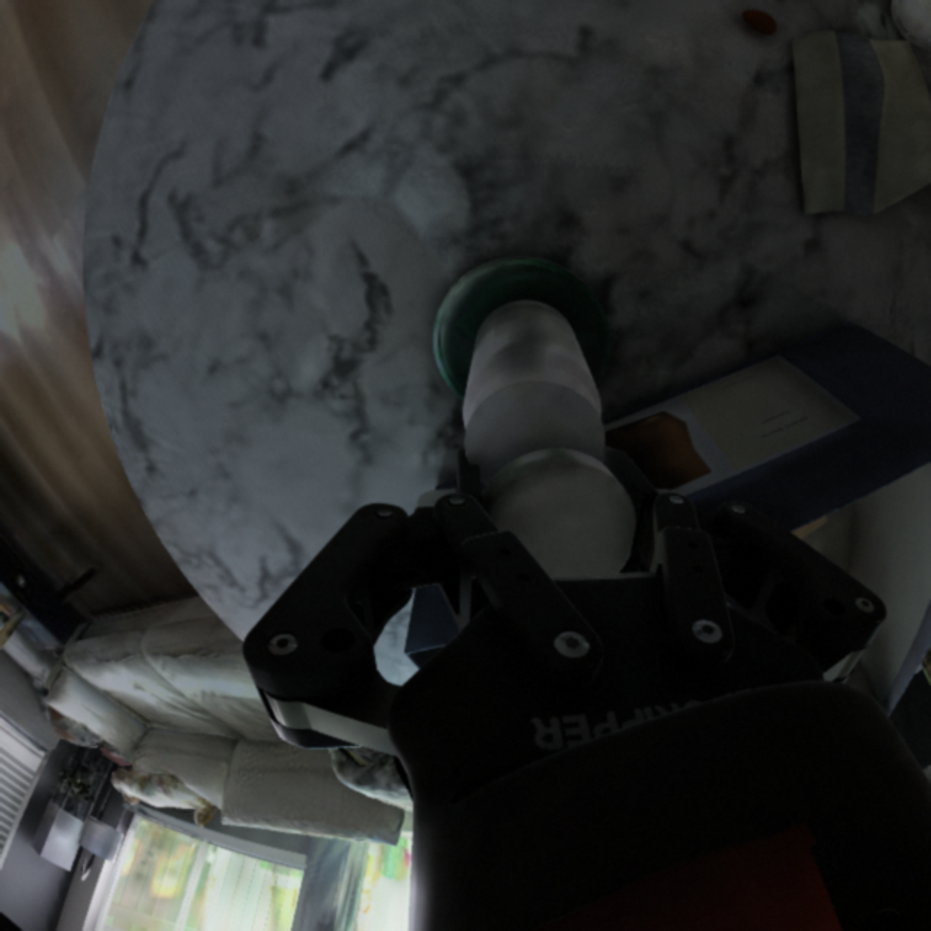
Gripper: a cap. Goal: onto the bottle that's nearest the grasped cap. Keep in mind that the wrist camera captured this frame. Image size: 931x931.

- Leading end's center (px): [550, 521]
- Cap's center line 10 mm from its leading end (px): [557, 536]
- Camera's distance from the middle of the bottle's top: 14.4 cm
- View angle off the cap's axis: 30.1 degrees
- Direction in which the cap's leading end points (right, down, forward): [-0.03, -0.35, 0.93]
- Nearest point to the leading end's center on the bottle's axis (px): [536, 460]
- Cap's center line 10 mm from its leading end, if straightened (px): [552, 542]
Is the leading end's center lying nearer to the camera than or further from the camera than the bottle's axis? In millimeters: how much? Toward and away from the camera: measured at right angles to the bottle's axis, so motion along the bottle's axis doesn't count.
Further, 23.8 mm
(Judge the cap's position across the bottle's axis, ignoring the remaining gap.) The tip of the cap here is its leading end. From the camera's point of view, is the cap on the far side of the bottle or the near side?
The far side
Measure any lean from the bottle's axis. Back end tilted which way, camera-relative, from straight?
Toward the camera.
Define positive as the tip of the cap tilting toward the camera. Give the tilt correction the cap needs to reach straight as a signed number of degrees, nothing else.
12.2
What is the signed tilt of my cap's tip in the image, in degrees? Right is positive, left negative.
-8.3°
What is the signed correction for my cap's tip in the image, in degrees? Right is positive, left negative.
8.3°
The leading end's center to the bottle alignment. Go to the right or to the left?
Left
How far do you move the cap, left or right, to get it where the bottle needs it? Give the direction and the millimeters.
2.8 mm left
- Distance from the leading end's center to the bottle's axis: 23.9 mm
